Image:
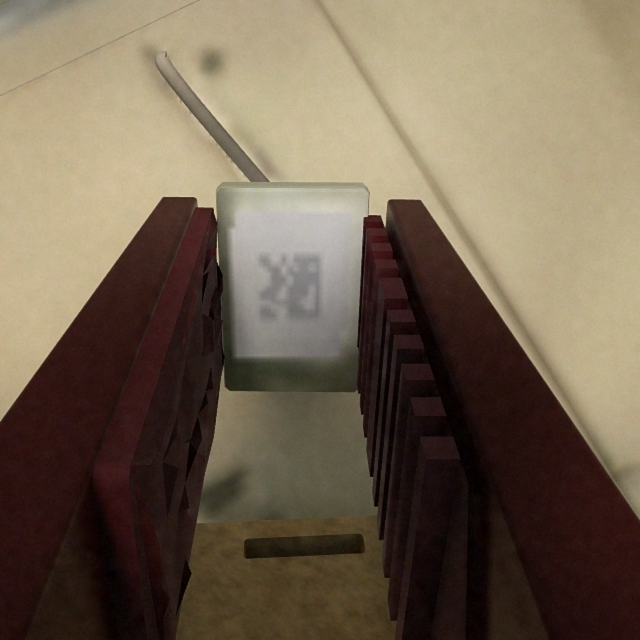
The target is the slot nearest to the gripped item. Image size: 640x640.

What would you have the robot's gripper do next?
Tilt the gripped item's rear end 4 deg toward the viewer, pivoting on its leading end. Shift the gripped item 1.8 mm to the right and 0.7 mm toward the viewer. Then push it straight in.
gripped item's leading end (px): (292, 388)
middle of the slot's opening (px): (304, 545)
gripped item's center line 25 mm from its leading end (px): (293, 191)
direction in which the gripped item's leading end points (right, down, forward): [-0.02, 0.91, 0.42]
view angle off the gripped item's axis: 59 deg
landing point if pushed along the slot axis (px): (292, 541)
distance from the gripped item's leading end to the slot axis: 2.0 mm
